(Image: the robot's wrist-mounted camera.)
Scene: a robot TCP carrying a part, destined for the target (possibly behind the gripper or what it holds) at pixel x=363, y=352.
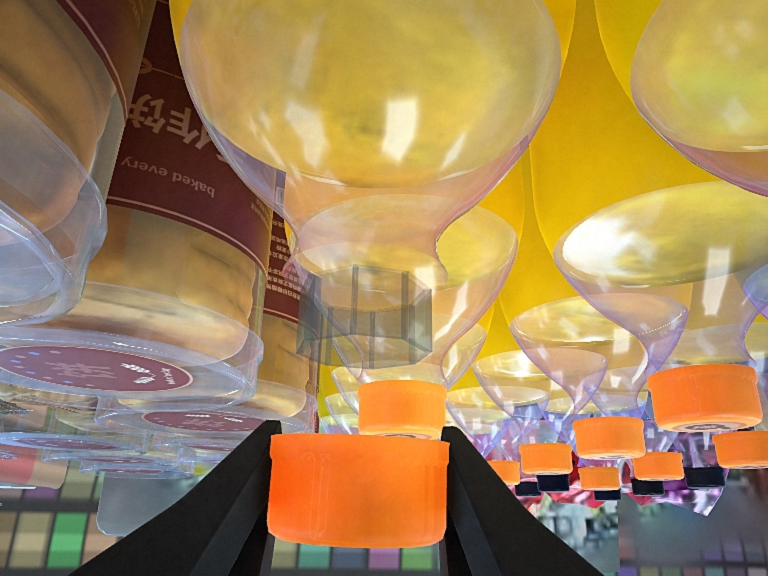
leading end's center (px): [360, 440]
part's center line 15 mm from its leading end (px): [356, 531]
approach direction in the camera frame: [0.02, -0.93, 0.37]
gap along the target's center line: 16.6 mm
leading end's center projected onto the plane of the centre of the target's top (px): [363, 349]

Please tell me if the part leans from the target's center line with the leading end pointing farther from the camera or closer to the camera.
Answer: closer

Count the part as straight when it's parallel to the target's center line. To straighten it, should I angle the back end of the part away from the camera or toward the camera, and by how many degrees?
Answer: Toward the camera, 4.1 degrees

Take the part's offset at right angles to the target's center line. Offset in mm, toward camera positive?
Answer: 2.1 mm

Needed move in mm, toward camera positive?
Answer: -2.1 mm

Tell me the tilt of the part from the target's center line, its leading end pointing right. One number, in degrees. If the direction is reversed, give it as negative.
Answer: 1.1
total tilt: 4.3°
